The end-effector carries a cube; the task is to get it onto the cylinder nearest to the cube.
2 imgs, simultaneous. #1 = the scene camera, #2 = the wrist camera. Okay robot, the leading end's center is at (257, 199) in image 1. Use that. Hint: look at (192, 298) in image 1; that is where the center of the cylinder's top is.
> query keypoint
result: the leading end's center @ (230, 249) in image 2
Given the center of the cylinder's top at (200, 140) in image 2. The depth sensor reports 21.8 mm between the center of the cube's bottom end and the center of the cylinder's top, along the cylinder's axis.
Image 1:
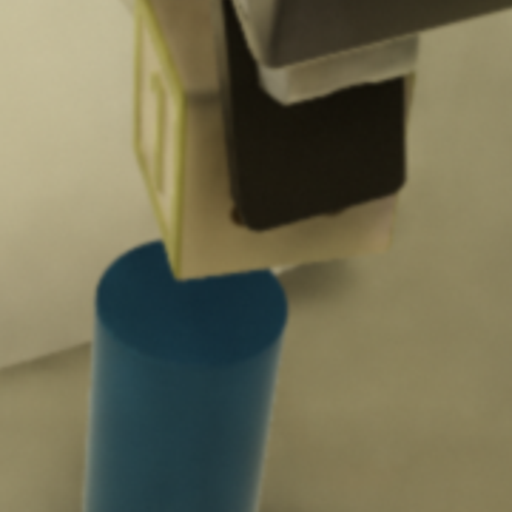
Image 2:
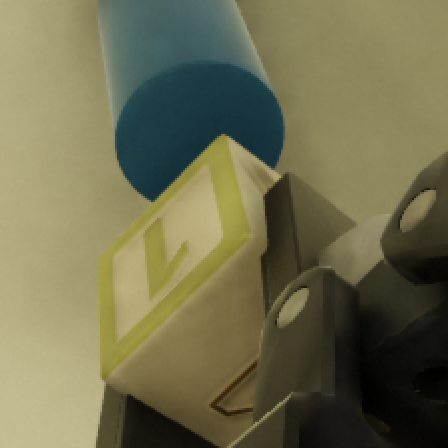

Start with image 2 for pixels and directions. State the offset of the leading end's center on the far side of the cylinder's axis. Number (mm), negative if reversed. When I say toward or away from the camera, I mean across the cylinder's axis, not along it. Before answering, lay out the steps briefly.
Image 2: leading end at (230, 249), cylinder at (200, 140)
Image 1: leading end at (257, 199), cylinder at (192, 298)
Let g be the gap along the axis, d the offset away from image 2's camera, and s the offset to the right in image 2
s ≈ -0.1 mm
In image 2 it looks 17.4 mm out along the axis: 0.48 g + 0.88 d = 17.4
In image 1 it looks 14.6 mm out along the axis: 0.74 g - 0.19 d + 0.65 s = 14.6
Solving: g = 21.8 mm, d = 7.9 mm
Final answer: 7.9

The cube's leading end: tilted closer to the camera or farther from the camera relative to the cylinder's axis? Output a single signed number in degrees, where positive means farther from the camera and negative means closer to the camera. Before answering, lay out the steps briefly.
Leading end at (230, 249)
20 mm back along its center line: (248, 325)
If it were straight, that would be at (251, 326)
The difference has a component of 1.8 px closer to the camera
At about 5.8 px/mm, that's 1.8 / 5.8 = 0.3 mm
Its tail end leans asin(0.3 / 20) = 1° that way, so its leading end points farther from the camera
Final answer: 1

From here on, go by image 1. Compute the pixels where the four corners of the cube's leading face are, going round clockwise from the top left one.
(127, 148), (329, 125), (395, 254), (175, 284)

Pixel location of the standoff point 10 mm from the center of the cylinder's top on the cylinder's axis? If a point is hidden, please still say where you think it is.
(197, 247)

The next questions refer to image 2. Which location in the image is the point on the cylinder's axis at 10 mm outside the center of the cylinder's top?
(208, 169)

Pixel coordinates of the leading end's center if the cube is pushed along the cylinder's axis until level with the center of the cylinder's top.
(211, 180)

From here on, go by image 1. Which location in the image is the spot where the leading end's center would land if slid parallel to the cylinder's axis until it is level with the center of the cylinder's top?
(242, 314)
